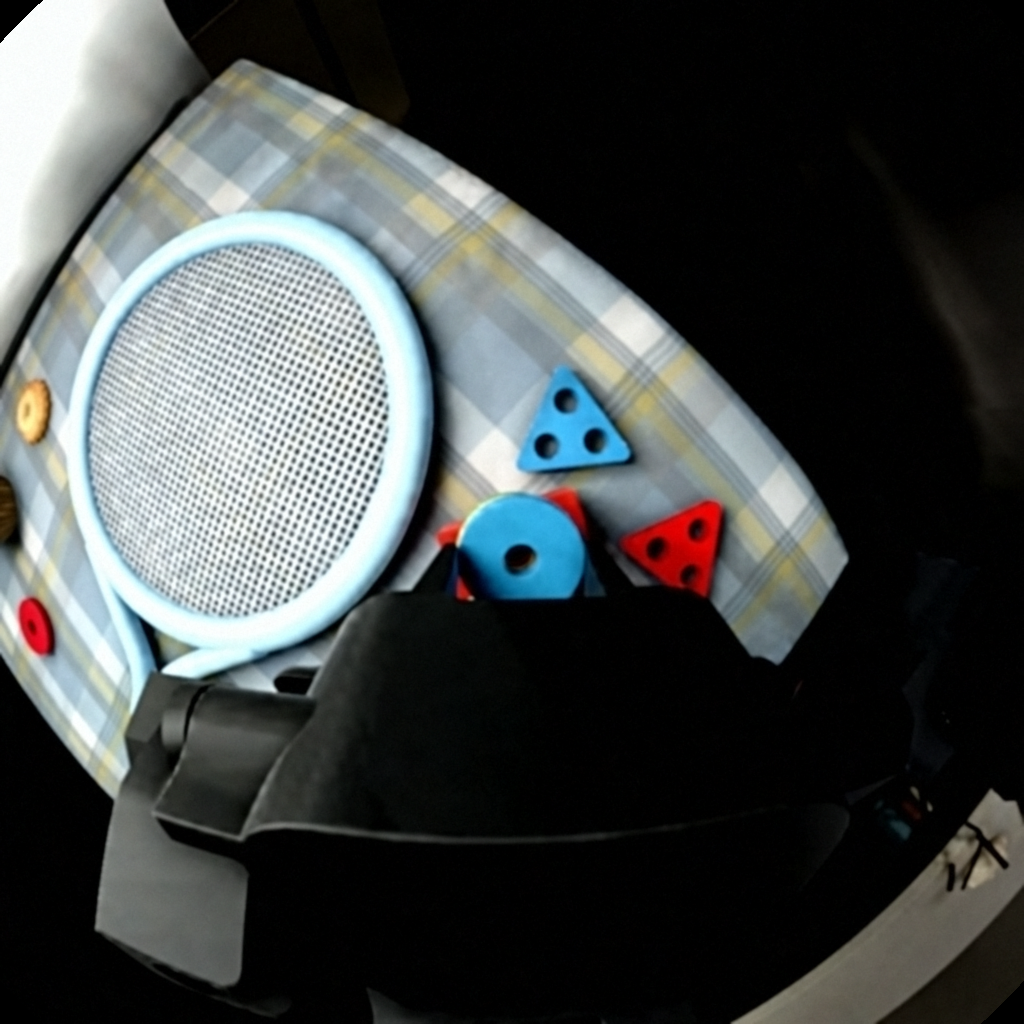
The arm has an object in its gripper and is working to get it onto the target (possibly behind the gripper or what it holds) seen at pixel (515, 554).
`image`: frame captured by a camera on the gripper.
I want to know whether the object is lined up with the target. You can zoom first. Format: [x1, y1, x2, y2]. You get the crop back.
[450, 440, 660, 650]
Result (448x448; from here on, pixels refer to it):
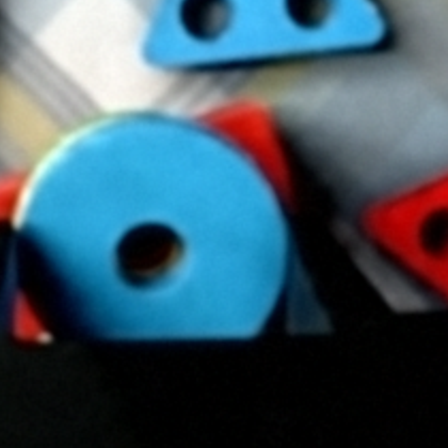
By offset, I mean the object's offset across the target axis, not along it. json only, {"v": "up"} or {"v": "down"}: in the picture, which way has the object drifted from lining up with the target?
{"v": "up"}
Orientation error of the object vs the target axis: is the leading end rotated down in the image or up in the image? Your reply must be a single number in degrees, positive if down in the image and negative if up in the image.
-9
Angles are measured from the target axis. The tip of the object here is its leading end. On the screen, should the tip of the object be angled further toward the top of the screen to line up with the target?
No
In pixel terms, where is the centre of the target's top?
(140, 244)
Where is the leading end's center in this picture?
(150, 242)
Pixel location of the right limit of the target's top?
(267, 244)
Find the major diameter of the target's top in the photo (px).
254
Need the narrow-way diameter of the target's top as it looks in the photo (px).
246
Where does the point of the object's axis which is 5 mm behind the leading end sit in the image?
(151, 252)
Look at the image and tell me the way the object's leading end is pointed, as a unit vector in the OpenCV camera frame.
[-0.01, -0.26, 0.97]
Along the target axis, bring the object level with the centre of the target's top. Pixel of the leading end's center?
(150, 236)
